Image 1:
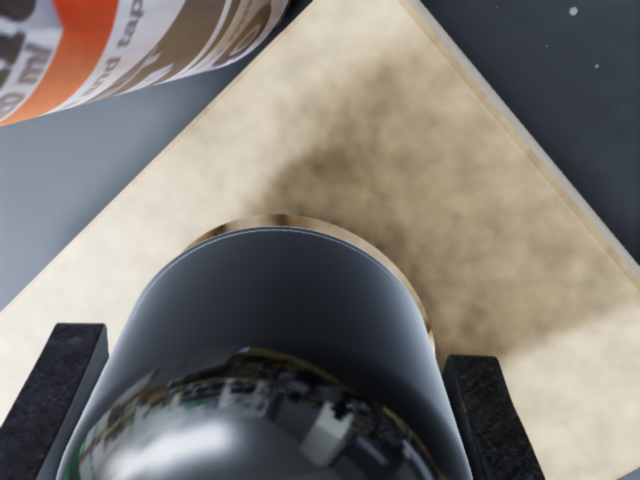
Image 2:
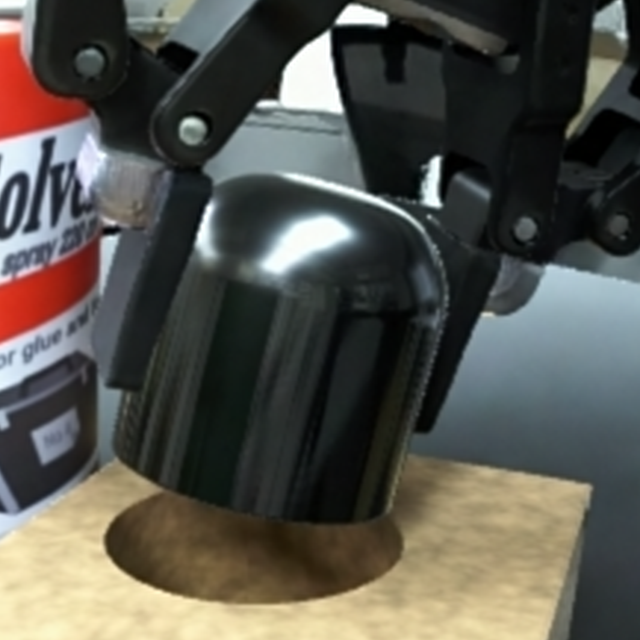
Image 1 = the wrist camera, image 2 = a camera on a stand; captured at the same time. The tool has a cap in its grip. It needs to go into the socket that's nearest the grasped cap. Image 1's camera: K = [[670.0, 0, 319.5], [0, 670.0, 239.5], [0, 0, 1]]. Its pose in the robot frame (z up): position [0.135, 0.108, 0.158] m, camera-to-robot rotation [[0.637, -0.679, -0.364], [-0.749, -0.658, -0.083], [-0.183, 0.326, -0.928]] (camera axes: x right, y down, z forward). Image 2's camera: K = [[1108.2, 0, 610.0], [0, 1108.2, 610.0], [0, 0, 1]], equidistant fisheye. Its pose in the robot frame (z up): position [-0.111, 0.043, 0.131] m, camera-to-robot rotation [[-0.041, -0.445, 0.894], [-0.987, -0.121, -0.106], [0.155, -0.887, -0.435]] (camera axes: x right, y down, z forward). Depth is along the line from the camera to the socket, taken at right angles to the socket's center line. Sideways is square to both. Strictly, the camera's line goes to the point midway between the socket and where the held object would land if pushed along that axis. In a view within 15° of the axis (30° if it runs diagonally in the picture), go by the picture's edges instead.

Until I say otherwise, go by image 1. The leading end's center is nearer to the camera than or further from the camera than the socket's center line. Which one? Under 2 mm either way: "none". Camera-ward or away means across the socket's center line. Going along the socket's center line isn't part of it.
nearer

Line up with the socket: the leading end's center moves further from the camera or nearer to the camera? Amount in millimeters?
3.1 mm further

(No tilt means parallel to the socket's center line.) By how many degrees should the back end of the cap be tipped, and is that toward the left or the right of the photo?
12°, toward the left.

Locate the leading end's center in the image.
[276, 370]

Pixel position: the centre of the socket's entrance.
[287, 353]

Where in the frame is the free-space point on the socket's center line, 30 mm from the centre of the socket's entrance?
[241, 451]

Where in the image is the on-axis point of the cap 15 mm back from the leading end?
[273, 423]

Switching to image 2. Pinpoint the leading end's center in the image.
[252, 469]

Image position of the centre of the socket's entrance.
[253, 535]

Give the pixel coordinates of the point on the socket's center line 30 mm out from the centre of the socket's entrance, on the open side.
[260, 375]

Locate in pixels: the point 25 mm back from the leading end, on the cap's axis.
[286, 335]

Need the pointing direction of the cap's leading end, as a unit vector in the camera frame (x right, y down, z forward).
[-0.32, 0.90, 0.30]

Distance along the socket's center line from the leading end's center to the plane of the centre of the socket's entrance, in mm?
11.5 mm

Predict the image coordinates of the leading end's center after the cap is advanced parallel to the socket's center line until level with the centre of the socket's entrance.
[250, 528]

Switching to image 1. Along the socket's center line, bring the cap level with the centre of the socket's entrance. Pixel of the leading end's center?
[291, 339]
